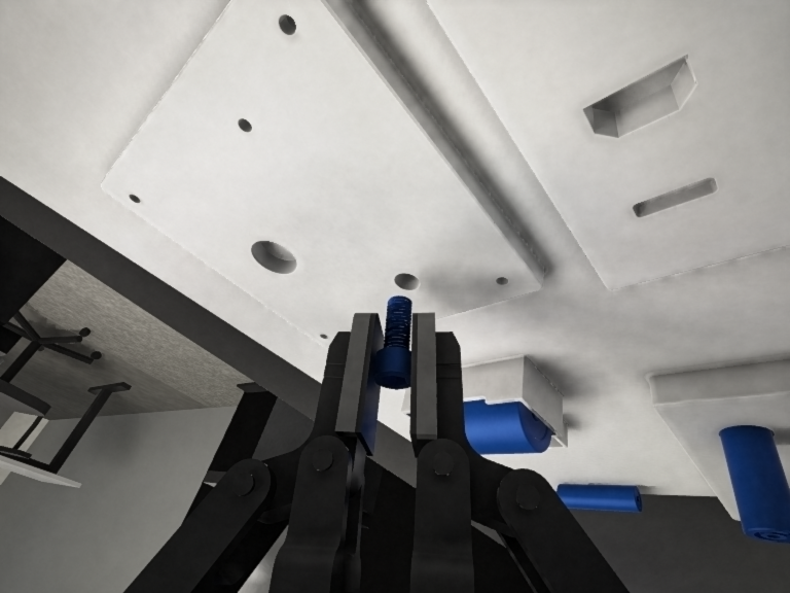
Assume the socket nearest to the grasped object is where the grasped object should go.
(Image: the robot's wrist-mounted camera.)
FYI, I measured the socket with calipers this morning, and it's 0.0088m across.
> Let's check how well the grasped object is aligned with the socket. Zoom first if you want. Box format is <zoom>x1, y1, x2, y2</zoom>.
<zoom>330, 230, 480, 380</zoom>
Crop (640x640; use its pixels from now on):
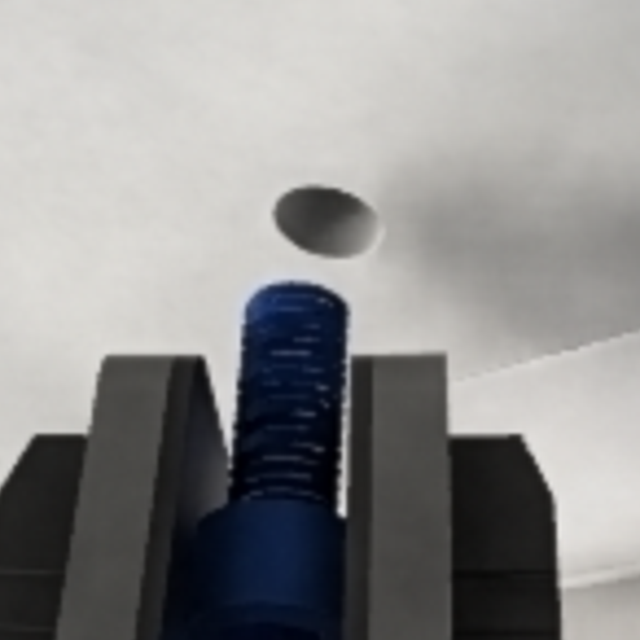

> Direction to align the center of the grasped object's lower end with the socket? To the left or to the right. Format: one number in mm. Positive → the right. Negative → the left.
+0.6

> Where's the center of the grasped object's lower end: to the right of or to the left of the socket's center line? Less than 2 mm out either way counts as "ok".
ok

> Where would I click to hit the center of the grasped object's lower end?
[296, 307]

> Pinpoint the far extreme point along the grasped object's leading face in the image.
[289, 337]

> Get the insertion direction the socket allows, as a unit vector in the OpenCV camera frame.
[0.22, -0.78, 0.59]

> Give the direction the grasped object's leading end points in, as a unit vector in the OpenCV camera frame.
[0.07, -0.81, 0.59]

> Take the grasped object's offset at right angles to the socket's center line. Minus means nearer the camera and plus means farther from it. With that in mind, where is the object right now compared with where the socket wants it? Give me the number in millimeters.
-1.7 mm

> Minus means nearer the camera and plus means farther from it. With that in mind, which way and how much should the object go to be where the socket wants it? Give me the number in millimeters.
+1.7 mm

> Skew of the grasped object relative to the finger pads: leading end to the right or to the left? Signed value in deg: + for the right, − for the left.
0

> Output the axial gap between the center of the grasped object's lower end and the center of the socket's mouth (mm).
10.2 mm

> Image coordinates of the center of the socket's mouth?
[327, 224]

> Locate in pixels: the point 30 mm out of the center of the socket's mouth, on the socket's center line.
[241, 537]

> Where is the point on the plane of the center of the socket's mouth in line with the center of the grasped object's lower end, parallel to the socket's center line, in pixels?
[324, 209]

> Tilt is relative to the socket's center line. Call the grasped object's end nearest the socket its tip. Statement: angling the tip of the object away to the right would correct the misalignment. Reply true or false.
true

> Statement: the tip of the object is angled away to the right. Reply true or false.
false

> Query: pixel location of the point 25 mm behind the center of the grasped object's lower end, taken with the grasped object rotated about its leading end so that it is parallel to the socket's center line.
[219, 588]

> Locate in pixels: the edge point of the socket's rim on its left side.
[275, 209]

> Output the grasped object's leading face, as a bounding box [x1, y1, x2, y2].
[244, 276, 349, 337]

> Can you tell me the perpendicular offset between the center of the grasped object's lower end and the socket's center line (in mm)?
1.8 mm
